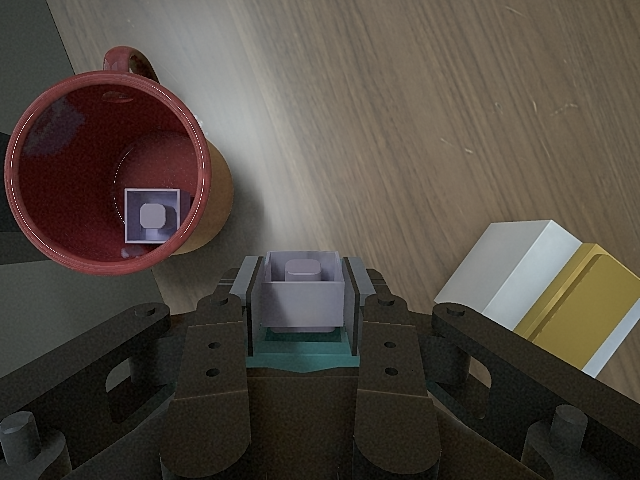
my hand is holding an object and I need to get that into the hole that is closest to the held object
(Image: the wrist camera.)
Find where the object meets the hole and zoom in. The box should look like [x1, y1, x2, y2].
[190, 190, 380, 380]
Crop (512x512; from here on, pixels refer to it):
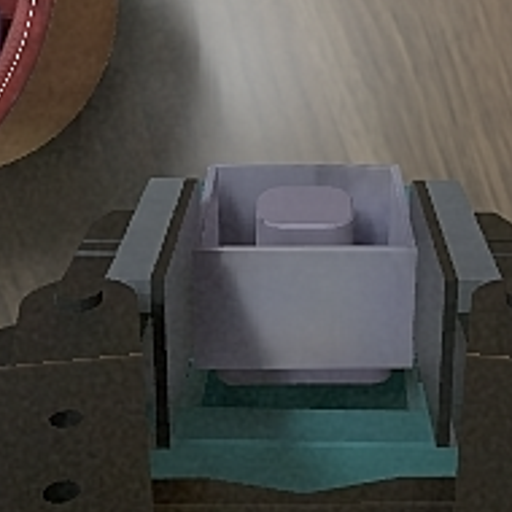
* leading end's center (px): (304, 337)
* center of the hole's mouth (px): (305, 348)
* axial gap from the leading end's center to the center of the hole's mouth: 2 mm
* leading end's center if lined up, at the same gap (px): (305, 336)
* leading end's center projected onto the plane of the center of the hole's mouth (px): (304, 349)
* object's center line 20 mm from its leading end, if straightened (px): (306, 223)
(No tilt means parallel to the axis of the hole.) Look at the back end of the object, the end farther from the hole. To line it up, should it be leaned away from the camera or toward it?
Away
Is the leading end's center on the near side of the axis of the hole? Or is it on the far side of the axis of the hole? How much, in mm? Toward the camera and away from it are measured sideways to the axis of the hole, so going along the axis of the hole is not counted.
0 mm
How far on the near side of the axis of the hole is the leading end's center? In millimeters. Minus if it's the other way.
0
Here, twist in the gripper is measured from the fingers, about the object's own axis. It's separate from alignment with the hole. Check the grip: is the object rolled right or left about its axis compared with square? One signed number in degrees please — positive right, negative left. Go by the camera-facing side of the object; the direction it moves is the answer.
0
